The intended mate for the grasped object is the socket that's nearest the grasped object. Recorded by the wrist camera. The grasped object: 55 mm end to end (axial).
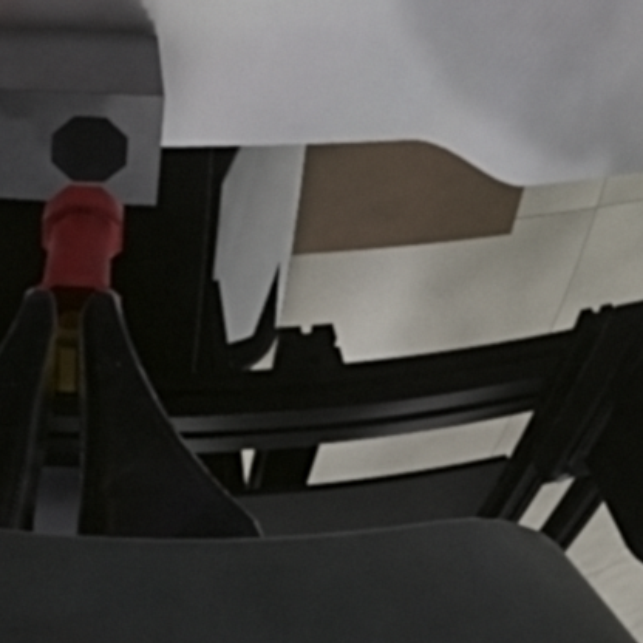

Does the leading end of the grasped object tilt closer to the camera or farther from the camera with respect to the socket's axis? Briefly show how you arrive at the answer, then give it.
Leading end at (84, 214)
50 mm back along its center line: (69, 353)
If it were straight, that would be at (70, 358)
The difference has a component of 4.6 px closer to the camera
At about 3.4 px/mm, that's 4.6 / 3.4 = 1.4 mm
Its tail end leans asin(1.4 / 50) = 2° that way, so its leading end points farther from the camera
Final answer: farther
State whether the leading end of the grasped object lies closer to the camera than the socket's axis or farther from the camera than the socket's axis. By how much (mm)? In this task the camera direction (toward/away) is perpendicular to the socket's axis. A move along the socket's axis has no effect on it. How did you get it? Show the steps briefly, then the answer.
Leading end at (84, 214), socket at (89, 150)
Gap along the axis ≈ 26.3 mm
Pushed straight in, it lands at (88, 160)
Its miss has a component of 10.7 px farther from the camera
Scale that way ≈ 3.04 px/mm
Offset = 10.7 / 3.04 = 3.5 mm
Final answer: farther, 3.5 mm
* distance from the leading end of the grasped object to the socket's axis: 3.5 mm
